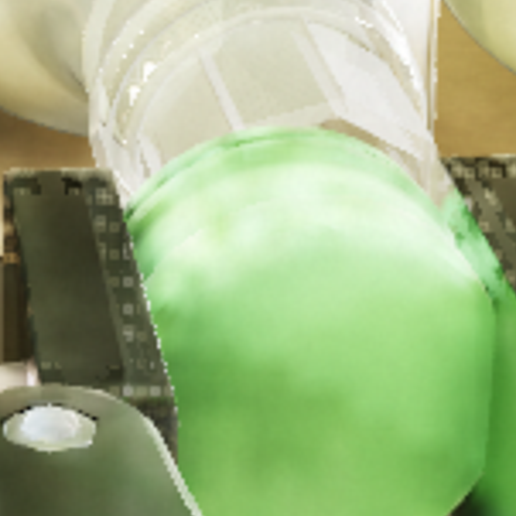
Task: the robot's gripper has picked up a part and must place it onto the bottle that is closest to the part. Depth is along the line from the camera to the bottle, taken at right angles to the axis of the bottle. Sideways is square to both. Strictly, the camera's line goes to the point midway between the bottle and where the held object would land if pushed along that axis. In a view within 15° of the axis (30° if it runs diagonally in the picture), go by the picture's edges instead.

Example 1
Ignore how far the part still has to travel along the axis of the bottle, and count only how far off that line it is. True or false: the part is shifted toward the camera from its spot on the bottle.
False

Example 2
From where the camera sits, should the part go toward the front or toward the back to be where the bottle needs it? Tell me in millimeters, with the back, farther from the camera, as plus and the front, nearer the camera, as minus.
-1.5 mm

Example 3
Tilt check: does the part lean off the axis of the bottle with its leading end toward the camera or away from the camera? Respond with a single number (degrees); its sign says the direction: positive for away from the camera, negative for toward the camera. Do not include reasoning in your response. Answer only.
6

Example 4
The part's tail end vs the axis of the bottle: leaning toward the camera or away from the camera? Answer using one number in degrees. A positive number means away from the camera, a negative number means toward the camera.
-6

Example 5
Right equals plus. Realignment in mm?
4.6 mm

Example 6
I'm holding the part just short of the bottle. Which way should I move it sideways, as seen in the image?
Right.
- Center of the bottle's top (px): (313,231)
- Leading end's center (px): (269,295)
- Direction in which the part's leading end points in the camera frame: [-0.06, -0.49, 0.87]
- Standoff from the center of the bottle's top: 2.8 mm
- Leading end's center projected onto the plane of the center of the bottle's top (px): (260,275)
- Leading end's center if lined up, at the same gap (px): (322,251)
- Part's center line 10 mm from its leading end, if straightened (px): (301,371)
